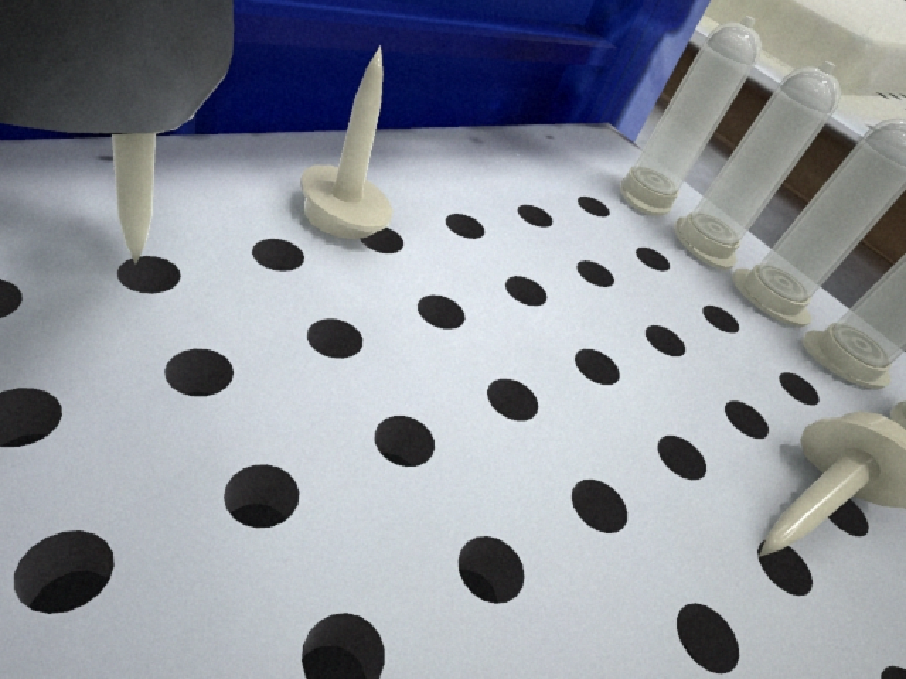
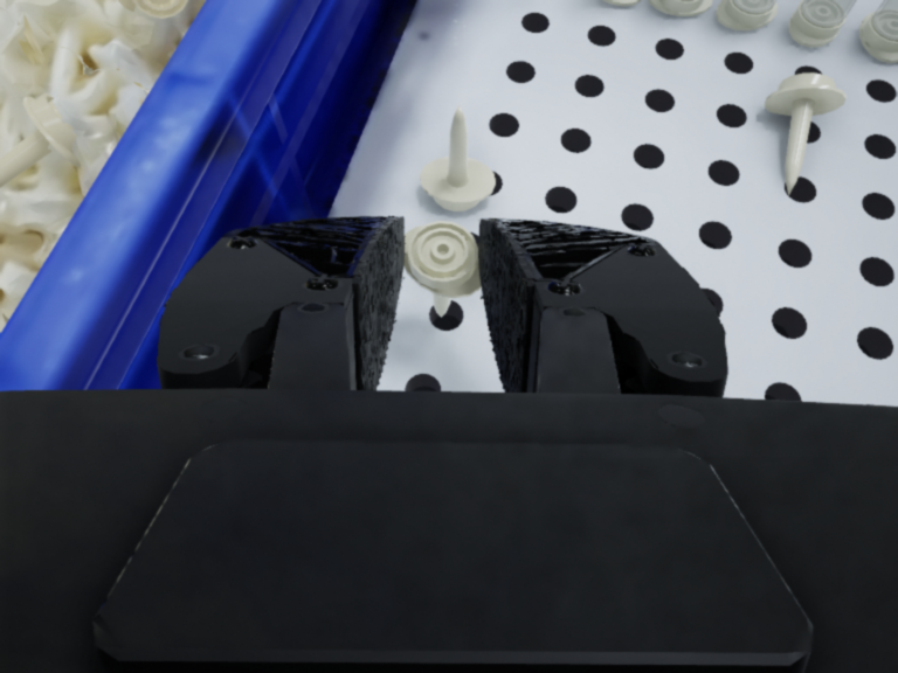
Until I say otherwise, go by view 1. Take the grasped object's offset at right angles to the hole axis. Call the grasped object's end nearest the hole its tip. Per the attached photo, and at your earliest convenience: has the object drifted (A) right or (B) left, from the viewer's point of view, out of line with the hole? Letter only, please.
B
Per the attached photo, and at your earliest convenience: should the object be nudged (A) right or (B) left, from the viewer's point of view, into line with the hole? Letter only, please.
A
